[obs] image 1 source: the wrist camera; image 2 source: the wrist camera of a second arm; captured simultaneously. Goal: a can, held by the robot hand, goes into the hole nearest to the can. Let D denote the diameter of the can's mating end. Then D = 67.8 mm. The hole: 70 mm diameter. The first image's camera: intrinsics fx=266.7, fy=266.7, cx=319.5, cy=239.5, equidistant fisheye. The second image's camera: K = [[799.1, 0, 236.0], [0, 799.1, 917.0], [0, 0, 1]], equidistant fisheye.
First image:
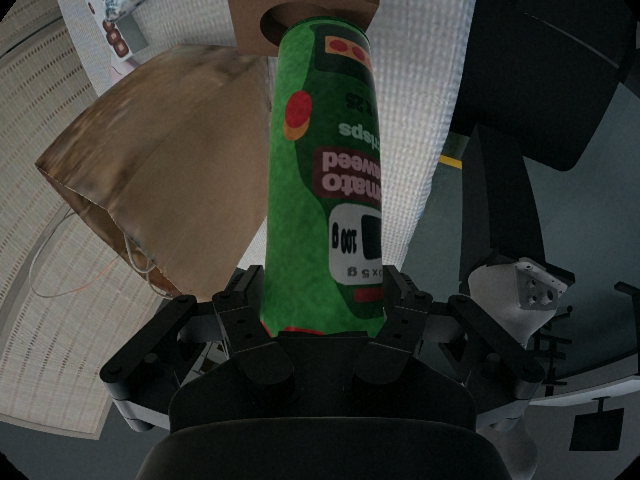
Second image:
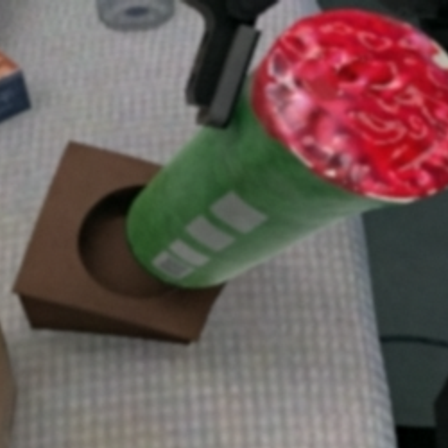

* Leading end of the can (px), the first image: [324, 48]
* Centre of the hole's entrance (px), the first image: [302, 30]
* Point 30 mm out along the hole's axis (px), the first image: [295, 57]
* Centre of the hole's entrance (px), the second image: [142, 241]
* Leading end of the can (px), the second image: [189, 232]
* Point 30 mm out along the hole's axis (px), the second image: [146, 235]
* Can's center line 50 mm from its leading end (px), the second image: [218, 209]
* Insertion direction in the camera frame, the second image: [-0.17, -0.67, 0.72]
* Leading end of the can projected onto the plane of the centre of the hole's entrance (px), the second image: [184, 236]
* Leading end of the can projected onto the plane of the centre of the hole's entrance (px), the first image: [328, 27]

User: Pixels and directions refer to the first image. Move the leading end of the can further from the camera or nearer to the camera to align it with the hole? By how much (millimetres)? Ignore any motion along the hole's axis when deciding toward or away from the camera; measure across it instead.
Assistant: Further, 9.8 mm

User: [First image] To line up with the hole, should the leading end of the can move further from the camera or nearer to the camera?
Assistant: Further

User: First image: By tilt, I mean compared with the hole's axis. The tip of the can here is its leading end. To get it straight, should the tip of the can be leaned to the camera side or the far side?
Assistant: Lean it 10° to the camera side.

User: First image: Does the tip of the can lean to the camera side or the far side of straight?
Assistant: It leans to the far side, by 10°.

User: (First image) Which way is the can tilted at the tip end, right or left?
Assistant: Left

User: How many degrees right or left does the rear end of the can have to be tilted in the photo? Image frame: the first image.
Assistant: 5° left.

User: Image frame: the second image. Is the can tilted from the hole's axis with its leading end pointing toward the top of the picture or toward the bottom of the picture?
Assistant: Down
